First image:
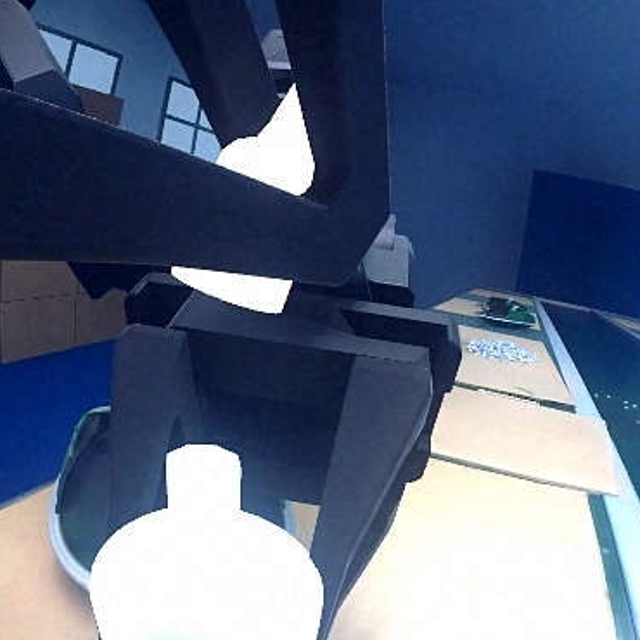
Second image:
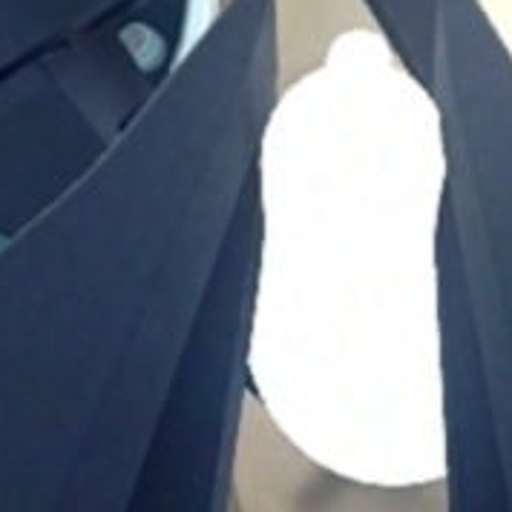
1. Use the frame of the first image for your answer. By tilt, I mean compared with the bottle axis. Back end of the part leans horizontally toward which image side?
Right

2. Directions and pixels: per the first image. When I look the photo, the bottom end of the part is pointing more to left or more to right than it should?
left

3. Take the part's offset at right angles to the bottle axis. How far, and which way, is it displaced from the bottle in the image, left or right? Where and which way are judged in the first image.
2 mm right

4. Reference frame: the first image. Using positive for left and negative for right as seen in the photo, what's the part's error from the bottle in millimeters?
-2 mm

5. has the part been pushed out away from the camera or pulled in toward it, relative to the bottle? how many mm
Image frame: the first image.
pulled in toward the camera, 3 mm

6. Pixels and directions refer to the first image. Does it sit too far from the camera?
No.

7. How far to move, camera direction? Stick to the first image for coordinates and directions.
3 mm away from the camera.
